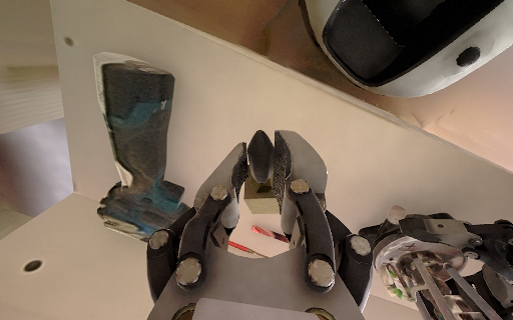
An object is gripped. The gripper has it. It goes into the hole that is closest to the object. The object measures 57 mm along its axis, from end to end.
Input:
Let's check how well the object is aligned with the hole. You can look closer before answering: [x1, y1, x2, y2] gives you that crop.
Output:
[210, 110, 320, 220]
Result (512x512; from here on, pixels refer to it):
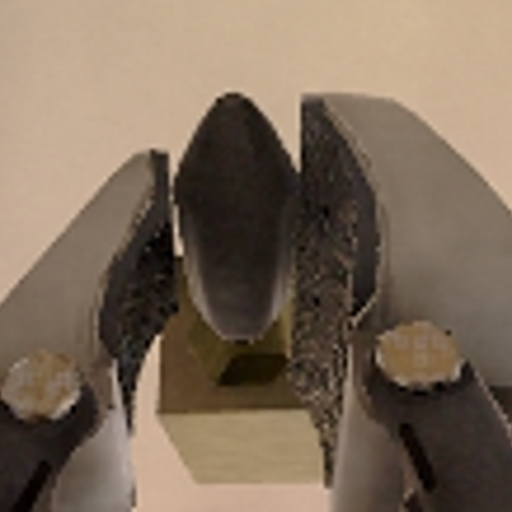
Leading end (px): x=241, y=333
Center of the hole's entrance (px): x=243, y=336
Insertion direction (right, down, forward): [0.14, 0.52, 0.84]
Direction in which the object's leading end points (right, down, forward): [0.04, 0.65, 0.76]
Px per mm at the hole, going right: 5.3
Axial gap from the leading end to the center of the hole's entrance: 3 mm
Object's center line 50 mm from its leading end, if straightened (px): x=199, y=182
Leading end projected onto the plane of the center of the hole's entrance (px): x=243, y=339
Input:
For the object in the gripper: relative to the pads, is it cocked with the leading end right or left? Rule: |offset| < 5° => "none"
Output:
none
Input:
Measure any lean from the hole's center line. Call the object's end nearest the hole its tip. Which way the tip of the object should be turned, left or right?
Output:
It should be turned to the right.
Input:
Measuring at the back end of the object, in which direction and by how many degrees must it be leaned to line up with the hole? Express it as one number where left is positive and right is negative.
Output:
+8°
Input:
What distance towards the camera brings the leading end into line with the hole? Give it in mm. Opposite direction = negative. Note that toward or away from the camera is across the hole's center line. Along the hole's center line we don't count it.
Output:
-1
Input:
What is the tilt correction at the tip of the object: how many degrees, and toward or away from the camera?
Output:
8° away from the camera
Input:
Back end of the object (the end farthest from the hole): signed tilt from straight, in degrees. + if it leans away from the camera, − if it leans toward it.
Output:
8°
